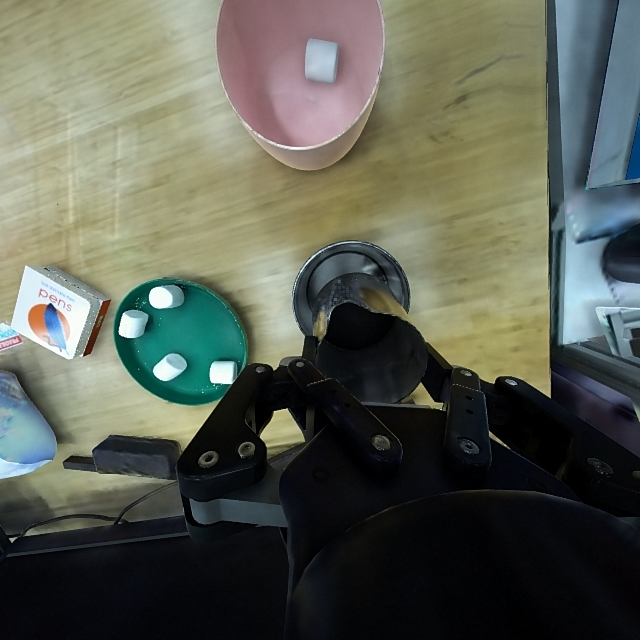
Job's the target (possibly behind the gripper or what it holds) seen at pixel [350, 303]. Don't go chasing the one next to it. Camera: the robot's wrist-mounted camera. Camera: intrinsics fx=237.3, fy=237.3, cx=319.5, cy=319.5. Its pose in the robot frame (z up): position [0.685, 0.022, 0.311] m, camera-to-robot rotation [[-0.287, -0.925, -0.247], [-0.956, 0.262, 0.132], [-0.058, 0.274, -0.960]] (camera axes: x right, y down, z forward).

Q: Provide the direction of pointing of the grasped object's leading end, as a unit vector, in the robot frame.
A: [0.12, 0.00, -0.99]

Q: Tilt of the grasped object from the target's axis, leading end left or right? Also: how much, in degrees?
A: Left, 2°

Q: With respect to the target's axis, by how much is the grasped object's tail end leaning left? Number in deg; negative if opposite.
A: -2

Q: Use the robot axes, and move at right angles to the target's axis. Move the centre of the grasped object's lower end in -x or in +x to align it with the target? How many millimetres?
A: +x, 9.9 mm

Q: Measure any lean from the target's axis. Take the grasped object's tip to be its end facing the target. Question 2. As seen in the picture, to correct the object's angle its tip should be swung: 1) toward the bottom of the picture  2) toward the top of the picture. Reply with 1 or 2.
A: 1

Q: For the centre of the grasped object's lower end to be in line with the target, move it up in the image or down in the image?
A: Up

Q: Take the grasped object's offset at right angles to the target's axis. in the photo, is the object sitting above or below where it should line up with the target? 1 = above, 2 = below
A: 2

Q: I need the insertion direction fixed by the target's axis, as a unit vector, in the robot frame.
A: [0.00, 0.00, -1.00]
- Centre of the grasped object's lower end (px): [354, 314]
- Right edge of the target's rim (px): [408, 303]
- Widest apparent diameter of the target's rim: 115 px
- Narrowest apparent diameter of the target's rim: 110 px
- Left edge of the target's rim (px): [293, 302]
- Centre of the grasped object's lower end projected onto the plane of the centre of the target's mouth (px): [353, 312]
